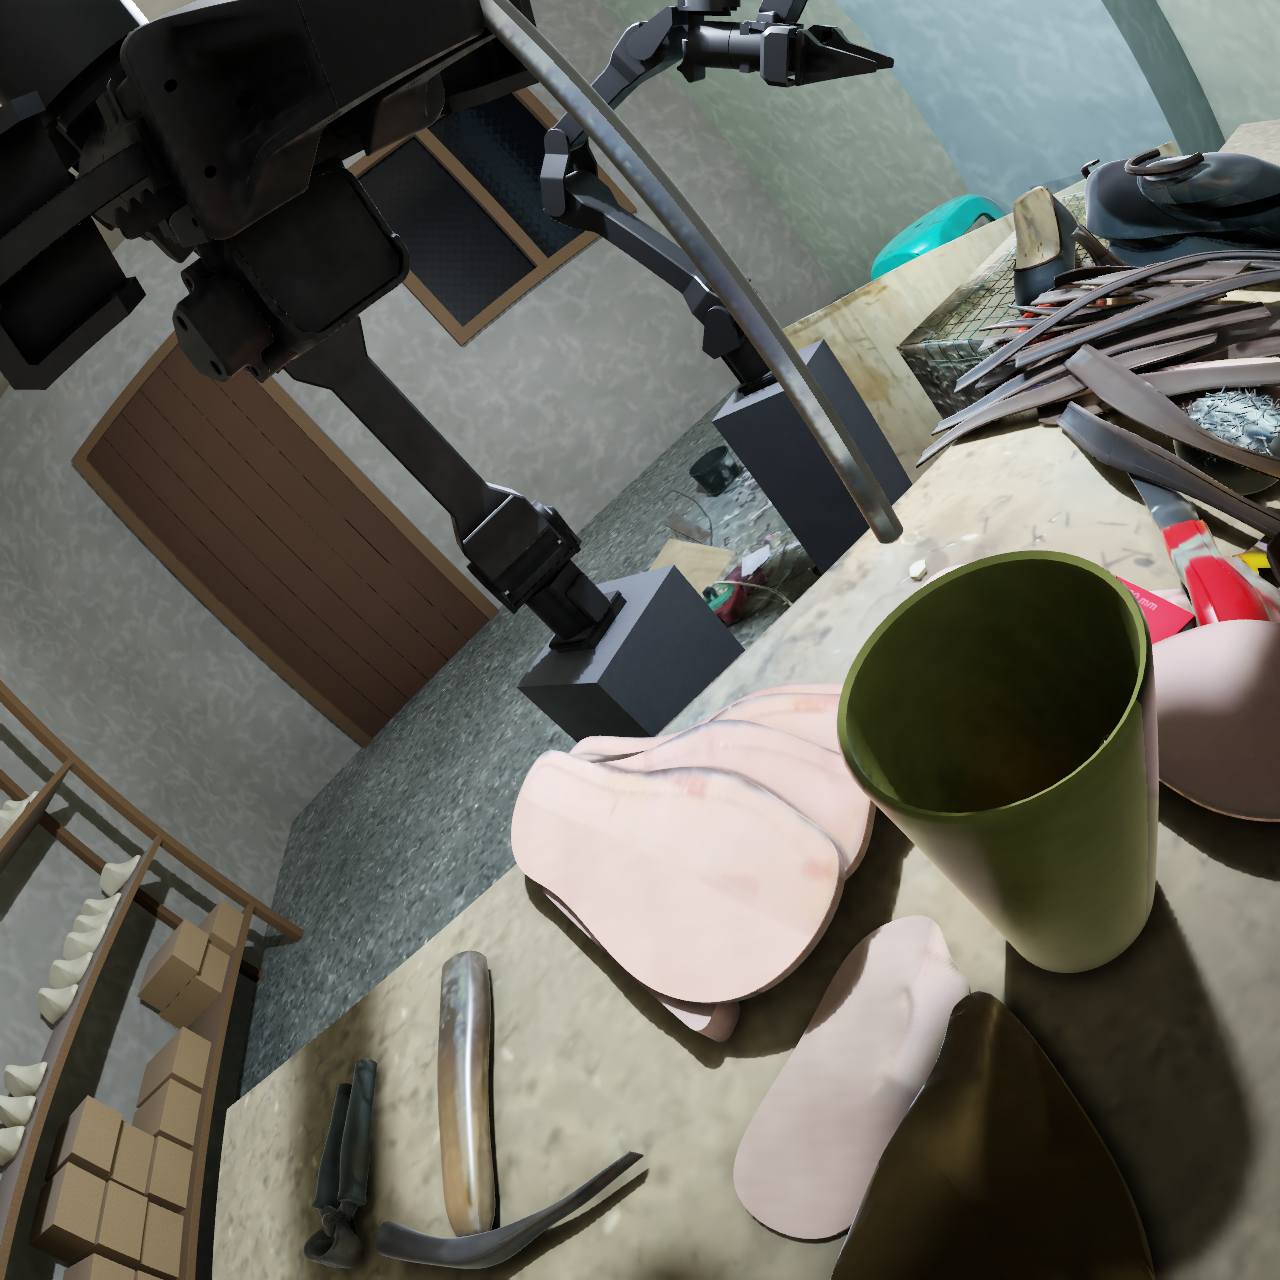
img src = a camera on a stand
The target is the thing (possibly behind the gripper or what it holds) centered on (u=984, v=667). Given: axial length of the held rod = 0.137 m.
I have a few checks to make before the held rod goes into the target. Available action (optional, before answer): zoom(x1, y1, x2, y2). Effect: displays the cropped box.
zoom(620, 410, 1220, 1010)
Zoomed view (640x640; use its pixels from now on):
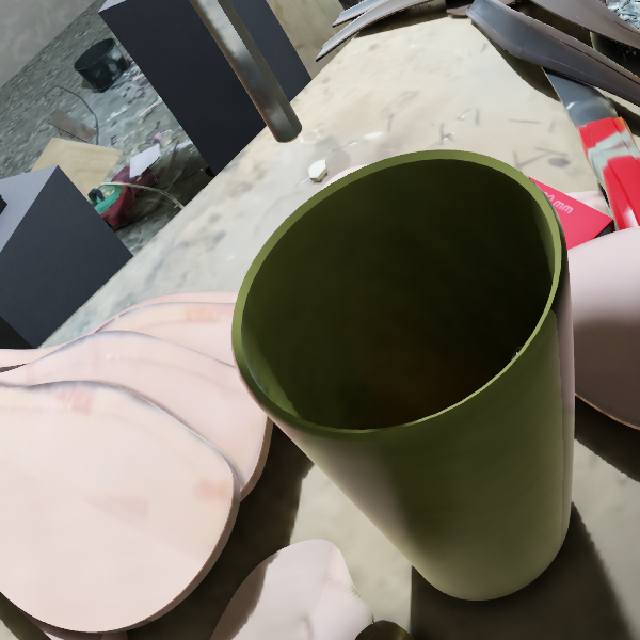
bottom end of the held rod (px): (290, 135)
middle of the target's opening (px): (388, 274)
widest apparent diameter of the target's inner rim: 341 px
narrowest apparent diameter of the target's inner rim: 247 px
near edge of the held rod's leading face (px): (294, 143)
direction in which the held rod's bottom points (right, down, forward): [0.60, 0.67, 0.44]
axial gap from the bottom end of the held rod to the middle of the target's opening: 28.6 mm
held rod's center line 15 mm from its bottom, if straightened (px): (255, 77)
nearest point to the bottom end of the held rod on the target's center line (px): (336, 170)
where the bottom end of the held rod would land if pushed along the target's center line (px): (344, 232)
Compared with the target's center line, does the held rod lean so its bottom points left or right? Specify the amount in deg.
1 deg left
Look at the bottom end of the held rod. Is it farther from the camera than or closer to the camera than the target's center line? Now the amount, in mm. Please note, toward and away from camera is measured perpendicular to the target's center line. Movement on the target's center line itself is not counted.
18.0 mm farther
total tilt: 1 deg
